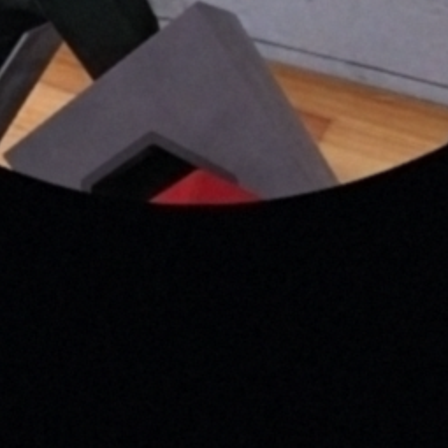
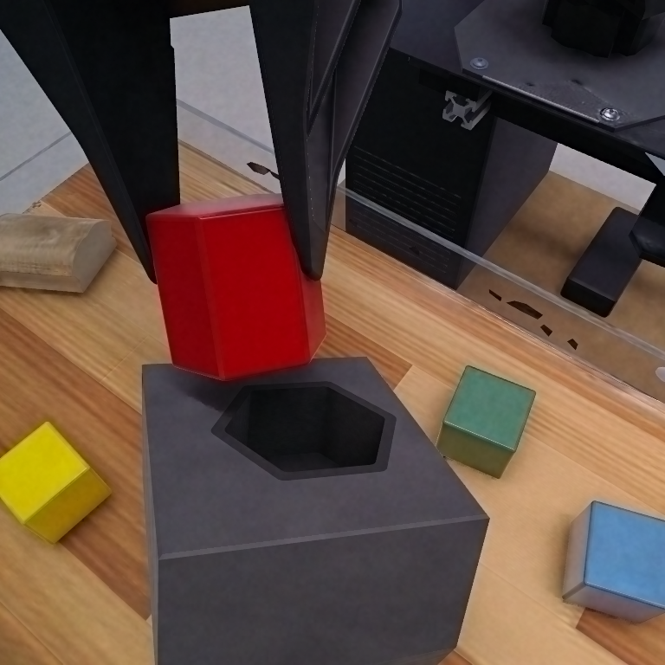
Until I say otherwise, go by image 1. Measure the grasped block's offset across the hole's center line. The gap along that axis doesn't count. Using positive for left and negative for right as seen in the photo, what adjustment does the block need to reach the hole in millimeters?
+18.2 mm

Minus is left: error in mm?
18.2 mm

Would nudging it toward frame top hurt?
No

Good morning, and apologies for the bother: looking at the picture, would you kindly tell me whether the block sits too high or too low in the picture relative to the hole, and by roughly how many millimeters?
Too low, by 1.4 mm

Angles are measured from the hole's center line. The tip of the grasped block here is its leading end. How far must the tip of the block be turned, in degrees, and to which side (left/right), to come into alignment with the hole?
13.4 degrees, right

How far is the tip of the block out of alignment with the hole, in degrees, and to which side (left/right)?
13.4 degrees, left

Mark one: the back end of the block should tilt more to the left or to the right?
left

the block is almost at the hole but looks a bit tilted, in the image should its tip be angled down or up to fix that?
its tip should be angled down.
